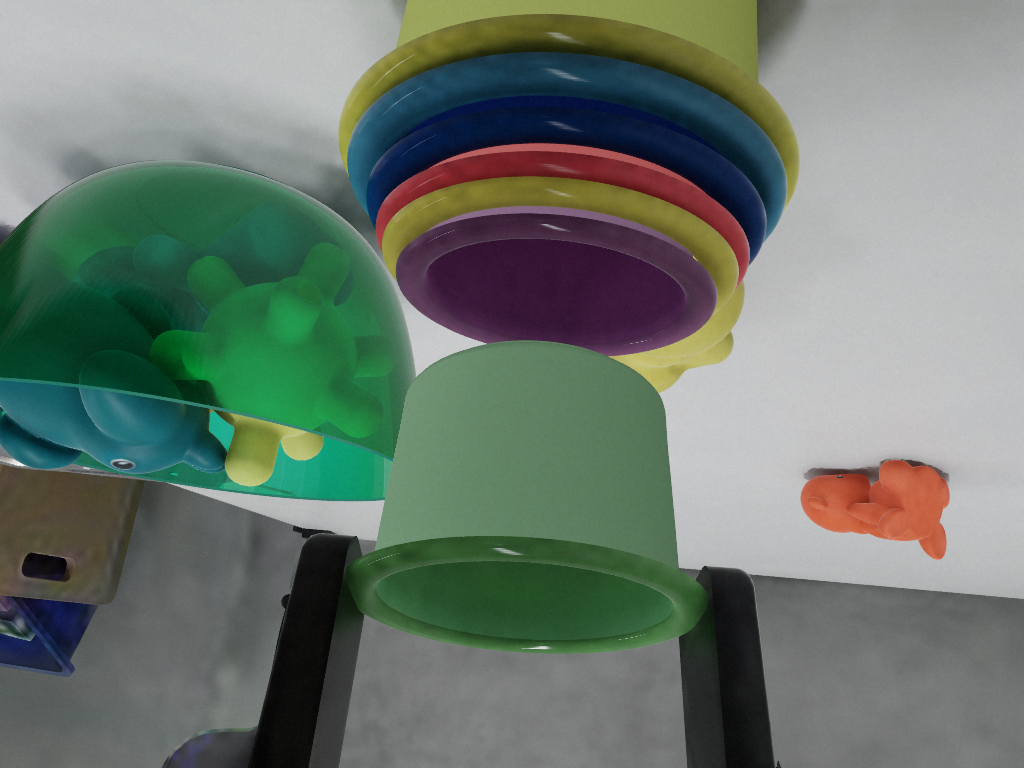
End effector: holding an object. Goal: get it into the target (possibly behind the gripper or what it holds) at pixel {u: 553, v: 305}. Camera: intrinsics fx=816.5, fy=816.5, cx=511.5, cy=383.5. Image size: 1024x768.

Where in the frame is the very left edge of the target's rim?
(420, 291)
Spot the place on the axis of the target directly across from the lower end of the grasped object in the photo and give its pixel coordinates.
(541, 409)
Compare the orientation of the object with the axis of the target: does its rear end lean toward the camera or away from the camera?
toward
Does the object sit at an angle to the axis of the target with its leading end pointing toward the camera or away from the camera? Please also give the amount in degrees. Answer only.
away, 13°
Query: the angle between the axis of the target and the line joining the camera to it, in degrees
67°
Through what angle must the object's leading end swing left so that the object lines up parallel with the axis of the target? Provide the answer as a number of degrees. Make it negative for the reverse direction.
-3
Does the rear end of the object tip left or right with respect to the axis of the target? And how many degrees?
right, 3°
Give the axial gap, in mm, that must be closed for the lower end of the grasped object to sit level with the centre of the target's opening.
20.4 mm
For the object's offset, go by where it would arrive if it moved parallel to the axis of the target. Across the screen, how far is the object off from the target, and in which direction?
1.3 mm to the left
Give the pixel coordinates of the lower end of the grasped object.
(534, 403)
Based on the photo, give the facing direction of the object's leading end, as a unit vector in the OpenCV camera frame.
[0.06, -0.86, 0.51]
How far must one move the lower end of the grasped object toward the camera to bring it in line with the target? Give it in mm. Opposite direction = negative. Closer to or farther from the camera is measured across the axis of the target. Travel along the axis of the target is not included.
-3.8
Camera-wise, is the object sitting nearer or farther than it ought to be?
nearer
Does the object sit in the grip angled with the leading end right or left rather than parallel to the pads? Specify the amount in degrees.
0°
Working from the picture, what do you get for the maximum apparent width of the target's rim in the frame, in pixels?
267 px
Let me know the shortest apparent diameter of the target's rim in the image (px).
107 px
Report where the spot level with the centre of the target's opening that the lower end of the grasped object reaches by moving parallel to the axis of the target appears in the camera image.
(546, 296)
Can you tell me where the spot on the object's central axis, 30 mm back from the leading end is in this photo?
(525, 570)
